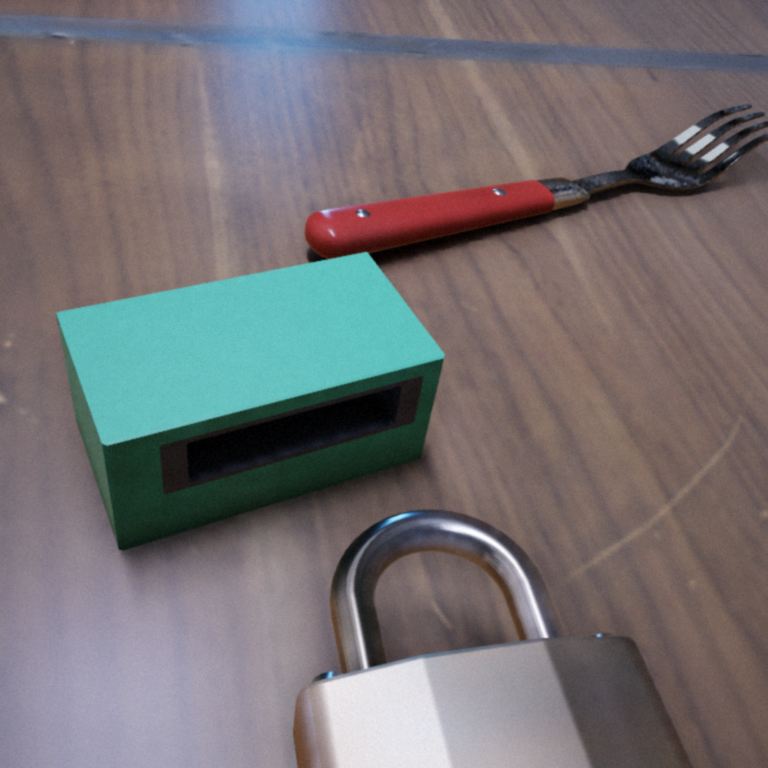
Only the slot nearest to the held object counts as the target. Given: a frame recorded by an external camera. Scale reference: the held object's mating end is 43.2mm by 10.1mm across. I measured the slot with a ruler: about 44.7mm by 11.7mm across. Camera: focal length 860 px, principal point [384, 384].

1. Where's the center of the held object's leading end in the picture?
[415, 514]
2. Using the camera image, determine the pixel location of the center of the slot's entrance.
[298, 433]
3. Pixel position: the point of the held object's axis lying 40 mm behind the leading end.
[481, 734]
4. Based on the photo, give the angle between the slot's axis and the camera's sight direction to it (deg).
53 degrees
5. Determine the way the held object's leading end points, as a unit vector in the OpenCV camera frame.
[-0.21, -0.69, 0.70]
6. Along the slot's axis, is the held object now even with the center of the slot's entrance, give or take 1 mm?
no
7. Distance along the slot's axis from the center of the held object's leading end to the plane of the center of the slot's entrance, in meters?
0.0298 m
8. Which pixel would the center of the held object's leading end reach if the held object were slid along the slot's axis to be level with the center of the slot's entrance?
[344, 400]
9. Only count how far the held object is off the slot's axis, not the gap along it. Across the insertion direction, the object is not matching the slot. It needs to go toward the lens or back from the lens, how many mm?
Back from the lens, 1.7 mm.
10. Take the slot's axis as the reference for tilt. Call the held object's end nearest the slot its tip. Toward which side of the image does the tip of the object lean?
Right
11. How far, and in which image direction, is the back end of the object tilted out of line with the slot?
13° to the left
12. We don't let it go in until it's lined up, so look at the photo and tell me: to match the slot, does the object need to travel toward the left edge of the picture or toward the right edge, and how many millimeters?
Toward the left edge, 11.1 mm
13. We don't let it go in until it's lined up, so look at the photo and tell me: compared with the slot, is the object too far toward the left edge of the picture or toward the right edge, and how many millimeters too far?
Toward the right edge, 11.1 mm
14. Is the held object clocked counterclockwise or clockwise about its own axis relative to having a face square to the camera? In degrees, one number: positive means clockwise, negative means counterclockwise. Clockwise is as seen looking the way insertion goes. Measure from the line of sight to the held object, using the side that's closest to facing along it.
+18
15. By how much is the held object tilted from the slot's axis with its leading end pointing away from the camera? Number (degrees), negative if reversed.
+7
